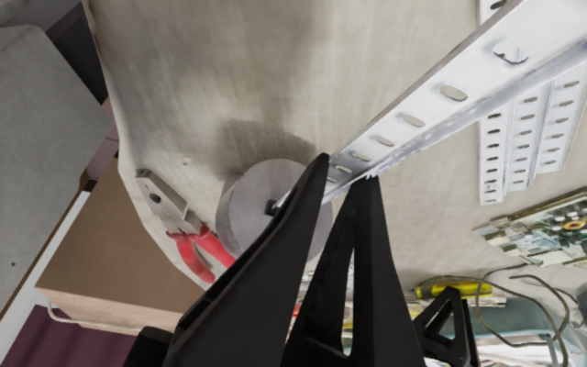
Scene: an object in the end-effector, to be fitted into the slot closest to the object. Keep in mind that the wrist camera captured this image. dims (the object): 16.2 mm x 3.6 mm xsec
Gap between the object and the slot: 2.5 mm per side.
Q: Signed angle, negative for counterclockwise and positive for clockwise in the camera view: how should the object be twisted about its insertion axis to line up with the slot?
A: -4°

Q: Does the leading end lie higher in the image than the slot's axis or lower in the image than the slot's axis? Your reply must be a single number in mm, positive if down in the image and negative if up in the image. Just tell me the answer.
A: -0.2

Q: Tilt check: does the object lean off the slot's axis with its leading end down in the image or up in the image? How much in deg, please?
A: down, 5 degrees

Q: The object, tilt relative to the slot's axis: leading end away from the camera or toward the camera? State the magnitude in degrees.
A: away, 2 degrees

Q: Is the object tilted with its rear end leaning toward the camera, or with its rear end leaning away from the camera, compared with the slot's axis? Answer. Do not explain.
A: toward

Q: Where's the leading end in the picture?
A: (284, 211)

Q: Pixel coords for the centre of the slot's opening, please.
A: (284, 212)

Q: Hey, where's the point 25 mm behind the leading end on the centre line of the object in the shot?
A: (297, 202)

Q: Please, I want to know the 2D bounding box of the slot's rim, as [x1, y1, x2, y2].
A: [266, 200, 301, 224]

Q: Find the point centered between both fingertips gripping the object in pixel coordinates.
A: (343, 167)

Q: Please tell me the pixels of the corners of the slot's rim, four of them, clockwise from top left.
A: (269, 200), (301, 210), (298, 224), (266, 213)

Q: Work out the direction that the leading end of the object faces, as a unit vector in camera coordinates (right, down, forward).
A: [-0.30, 0.27, 0.91]

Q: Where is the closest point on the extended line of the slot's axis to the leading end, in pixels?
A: (284, 212)

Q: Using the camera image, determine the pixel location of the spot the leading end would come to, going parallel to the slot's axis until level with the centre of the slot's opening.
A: (284, 211)
